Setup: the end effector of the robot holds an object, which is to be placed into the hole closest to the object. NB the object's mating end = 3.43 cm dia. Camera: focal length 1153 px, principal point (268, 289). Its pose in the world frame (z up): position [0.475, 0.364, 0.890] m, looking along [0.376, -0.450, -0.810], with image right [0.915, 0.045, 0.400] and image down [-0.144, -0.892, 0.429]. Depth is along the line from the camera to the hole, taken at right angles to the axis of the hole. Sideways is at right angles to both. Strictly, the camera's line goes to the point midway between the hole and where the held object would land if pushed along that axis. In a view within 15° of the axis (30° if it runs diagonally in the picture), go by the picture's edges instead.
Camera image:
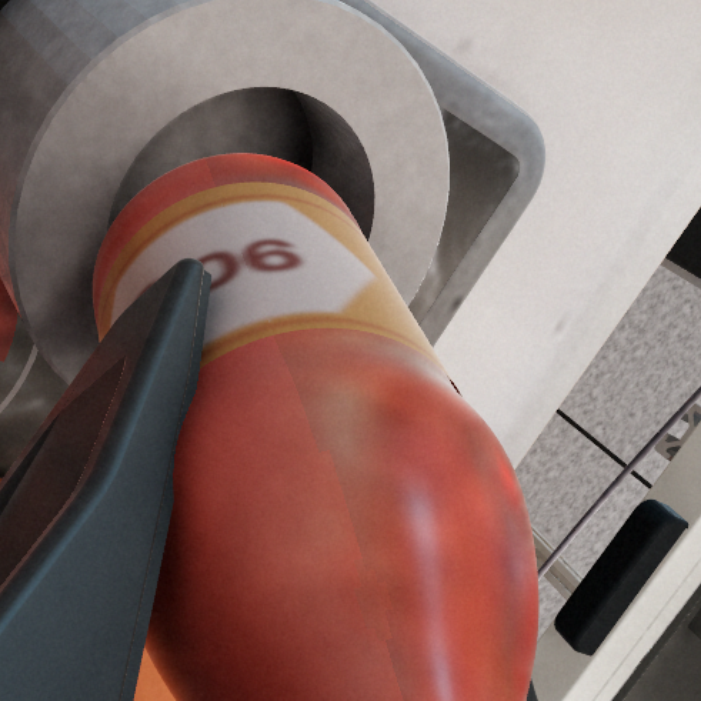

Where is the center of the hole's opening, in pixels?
(247, 228)
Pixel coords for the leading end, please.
(229, 275)
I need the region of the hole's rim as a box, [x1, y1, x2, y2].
[106, 87, 373, 356]
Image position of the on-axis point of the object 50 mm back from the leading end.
(322, 535)
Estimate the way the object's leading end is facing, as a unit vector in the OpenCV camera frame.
[-0.19, -0.47, 0.86]
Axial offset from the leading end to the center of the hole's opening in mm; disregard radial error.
3.7 mm
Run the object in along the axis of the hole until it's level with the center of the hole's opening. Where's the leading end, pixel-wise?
(218, 262)
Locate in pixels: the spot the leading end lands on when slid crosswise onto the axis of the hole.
(258, 240)
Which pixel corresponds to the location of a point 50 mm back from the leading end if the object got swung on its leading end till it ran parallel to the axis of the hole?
(436, 507)
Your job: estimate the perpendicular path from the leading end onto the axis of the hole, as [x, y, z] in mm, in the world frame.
[3.8, 4.3, 0.0]
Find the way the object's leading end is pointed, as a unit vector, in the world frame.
[0.22, 0.02, -0.98]
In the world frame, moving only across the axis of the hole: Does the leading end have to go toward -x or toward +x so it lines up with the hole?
+x
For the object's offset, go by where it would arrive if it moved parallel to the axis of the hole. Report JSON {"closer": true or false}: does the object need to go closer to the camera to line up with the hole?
{"closer": true}
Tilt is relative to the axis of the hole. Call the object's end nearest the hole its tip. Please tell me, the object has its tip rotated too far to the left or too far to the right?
Too far to the right.
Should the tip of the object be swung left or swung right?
It should be swung left.
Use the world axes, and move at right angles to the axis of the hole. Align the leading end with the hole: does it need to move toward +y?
Yes
